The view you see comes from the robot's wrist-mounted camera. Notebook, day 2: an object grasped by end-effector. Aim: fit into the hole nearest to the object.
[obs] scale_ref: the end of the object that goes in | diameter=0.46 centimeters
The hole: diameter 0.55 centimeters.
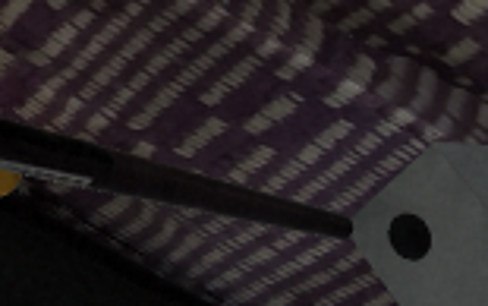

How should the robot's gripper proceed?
Swing the object's rear end 7° toward the bottom of the picture and 10° to the far side, pivoting on its leading end. Move the object 1 mm toward the bottom of the picture and 6 mm to the near side. Then slide it straight in.
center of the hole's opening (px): (409, 236)
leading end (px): (345, 228)
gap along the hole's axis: 4 mm
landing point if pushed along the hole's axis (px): (368, 228)
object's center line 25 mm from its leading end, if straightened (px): (207, 226)
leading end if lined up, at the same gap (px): (386, 236)
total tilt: 12°
